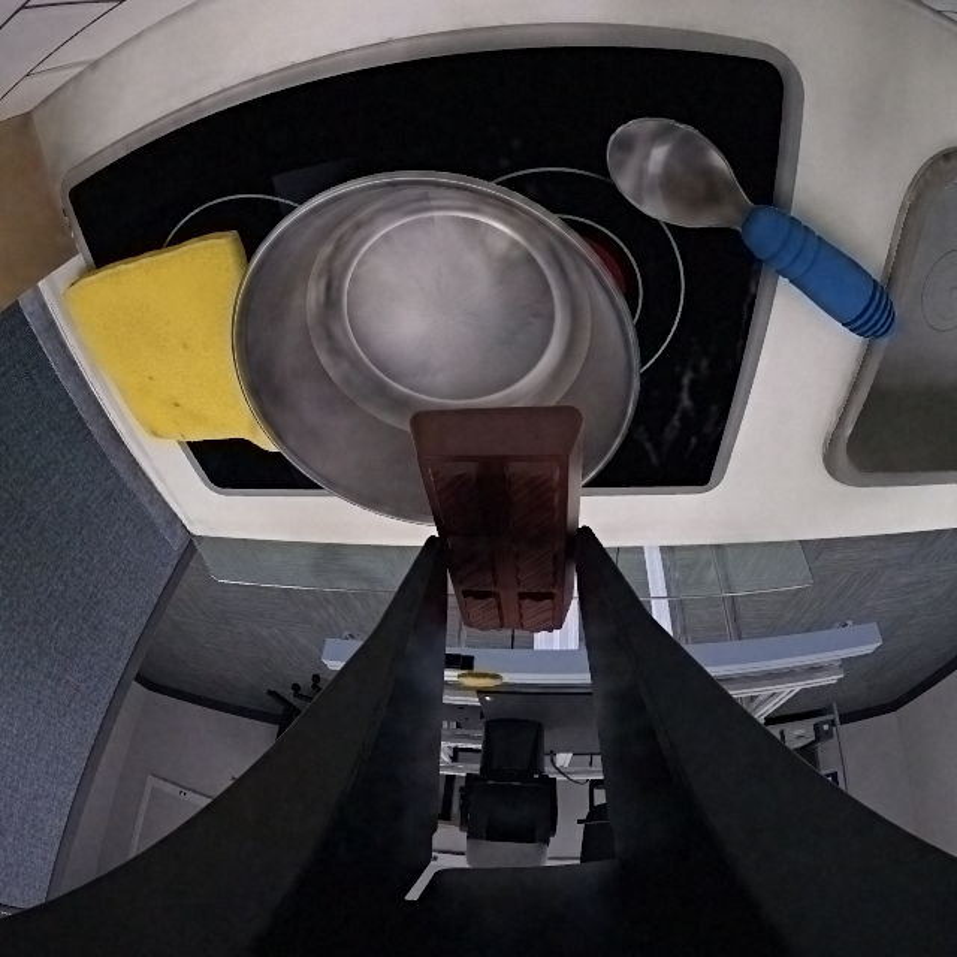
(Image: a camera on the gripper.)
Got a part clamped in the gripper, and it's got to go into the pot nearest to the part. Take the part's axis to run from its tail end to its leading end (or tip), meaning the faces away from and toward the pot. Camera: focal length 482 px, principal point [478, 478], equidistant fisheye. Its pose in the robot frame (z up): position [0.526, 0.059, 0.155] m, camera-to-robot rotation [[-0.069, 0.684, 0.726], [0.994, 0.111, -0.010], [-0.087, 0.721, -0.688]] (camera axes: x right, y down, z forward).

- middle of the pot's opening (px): [424, 392]
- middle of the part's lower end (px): [507, 524]
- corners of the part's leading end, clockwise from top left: [407, 410], [583, 404], [572, 598], [458, 597]
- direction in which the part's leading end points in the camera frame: [0.09, -0.71, 0.70]
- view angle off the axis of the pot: 38°
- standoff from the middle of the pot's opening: 33.2 mm
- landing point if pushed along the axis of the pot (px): [512, 434]
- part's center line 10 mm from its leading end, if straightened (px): [505, 557]
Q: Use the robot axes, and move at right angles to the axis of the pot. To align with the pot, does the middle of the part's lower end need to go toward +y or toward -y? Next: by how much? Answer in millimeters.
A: 25.8 mm -y
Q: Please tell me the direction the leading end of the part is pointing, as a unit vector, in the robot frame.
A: [0.02, 0.01, -1.00]
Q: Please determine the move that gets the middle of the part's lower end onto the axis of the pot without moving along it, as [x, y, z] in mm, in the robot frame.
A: [-12.0, -25.8, 0.0]
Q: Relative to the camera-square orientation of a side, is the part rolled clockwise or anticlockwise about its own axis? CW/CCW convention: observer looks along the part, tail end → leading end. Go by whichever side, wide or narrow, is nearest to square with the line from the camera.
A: anticlockwise
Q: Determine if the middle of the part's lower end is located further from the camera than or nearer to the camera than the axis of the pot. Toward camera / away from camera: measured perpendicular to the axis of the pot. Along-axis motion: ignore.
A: further
